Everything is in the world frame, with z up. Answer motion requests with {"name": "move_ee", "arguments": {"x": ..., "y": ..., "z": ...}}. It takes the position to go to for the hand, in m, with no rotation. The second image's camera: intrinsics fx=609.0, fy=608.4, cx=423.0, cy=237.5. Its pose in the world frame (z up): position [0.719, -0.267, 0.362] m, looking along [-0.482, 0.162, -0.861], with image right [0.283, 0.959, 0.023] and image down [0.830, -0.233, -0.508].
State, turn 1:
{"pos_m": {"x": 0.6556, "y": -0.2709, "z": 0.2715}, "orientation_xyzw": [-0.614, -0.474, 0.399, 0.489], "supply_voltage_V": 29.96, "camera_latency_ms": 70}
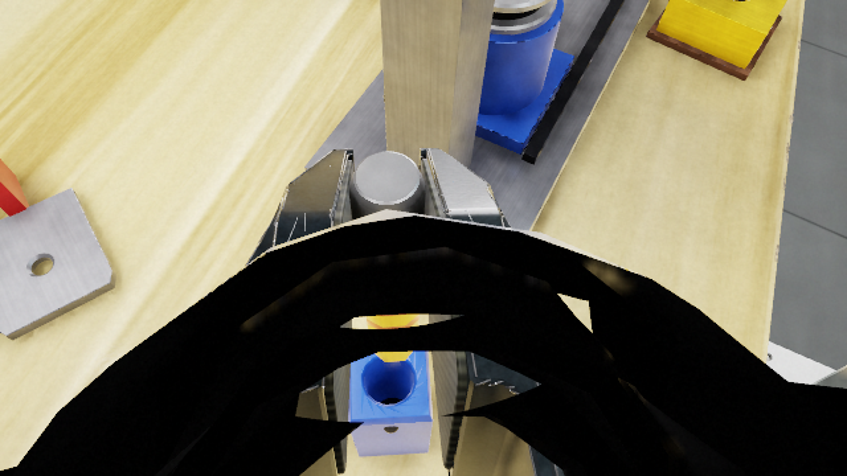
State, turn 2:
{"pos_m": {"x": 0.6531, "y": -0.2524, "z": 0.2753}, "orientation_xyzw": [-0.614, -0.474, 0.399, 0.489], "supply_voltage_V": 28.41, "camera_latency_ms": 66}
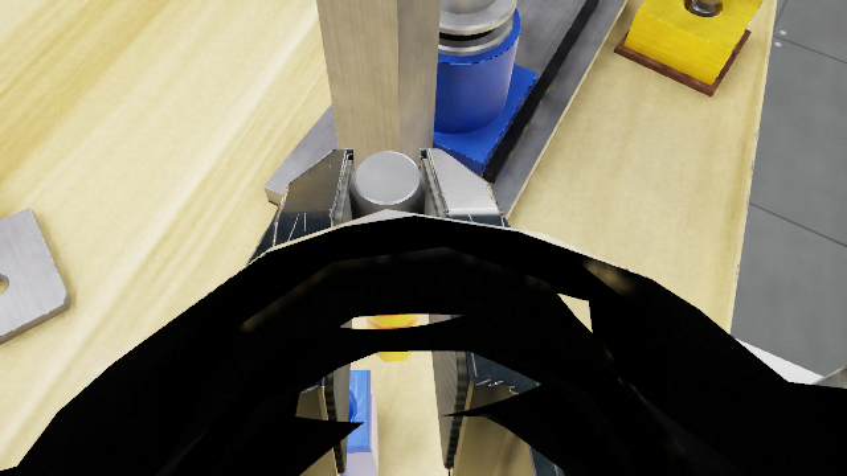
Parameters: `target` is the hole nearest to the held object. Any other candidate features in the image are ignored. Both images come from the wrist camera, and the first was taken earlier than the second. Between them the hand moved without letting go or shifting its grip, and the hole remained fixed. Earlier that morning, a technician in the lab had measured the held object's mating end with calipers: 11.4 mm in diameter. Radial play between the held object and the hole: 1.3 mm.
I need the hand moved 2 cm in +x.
{"name": "move_ee", "arguments": {"x": 0.6731, "y": -0.2524, "z": 0.2753}}
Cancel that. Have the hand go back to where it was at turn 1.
{"name": "move_ee", "arguments": {"x": 0.6556, "y": -0.2709, "z": 0.2715}}
